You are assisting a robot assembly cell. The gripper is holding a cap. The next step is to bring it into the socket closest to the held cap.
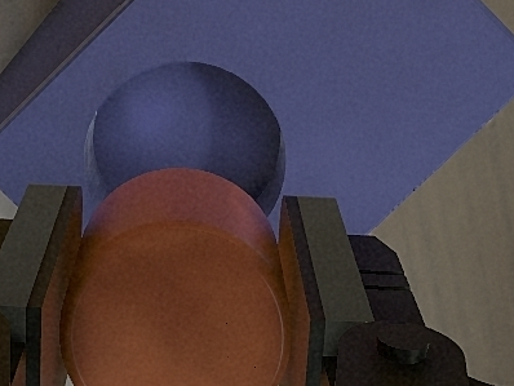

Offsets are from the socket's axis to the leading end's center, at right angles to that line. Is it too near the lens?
No
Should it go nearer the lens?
Yes
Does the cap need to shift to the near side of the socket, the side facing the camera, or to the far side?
near
